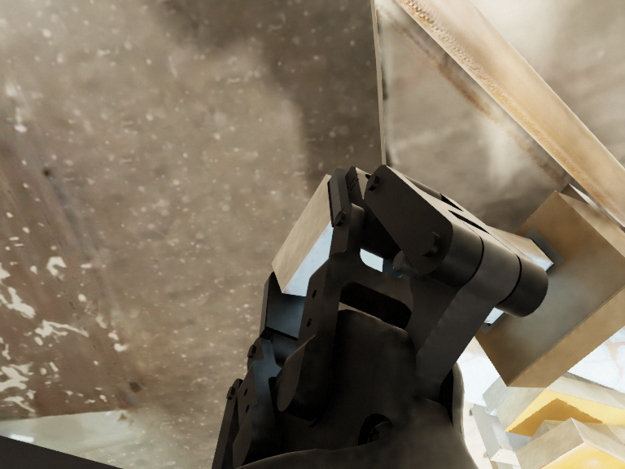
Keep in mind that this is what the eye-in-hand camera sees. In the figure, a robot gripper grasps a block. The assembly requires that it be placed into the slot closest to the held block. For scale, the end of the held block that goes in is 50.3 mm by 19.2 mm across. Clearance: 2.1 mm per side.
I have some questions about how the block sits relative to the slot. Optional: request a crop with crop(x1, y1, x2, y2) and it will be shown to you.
crop(210, 40, 600, 430)
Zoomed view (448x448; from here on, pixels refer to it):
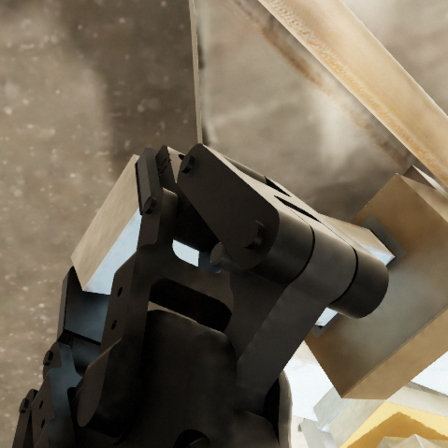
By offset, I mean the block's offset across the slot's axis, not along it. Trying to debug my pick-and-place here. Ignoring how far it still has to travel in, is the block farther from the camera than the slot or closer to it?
Closer
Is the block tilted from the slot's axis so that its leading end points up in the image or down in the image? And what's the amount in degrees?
0 degrees
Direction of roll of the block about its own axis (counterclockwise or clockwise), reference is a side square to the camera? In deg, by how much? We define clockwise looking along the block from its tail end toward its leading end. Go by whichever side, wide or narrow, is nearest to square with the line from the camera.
clockwise, 35 degrees
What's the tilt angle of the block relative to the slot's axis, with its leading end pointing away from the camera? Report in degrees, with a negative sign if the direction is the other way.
1
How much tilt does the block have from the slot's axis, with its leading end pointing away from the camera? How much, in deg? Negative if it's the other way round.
1
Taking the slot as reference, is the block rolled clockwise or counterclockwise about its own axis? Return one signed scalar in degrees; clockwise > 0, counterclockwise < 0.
-1
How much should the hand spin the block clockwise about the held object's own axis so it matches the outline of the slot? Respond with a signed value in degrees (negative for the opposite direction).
1
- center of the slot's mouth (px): (343, 277)
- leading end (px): (346, 278)
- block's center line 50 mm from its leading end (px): (281, 263)
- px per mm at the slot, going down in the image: 2.0
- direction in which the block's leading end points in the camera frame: [0.82, 0.19, 0.55]
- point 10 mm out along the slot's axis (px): (331, 275)
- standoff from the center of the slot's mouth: 3.2 mm
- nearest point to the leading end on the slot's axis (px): (339, 277)
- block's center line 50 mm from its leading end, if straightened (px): (279, 264)
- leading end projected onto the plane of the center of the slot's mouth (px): (350, 279)
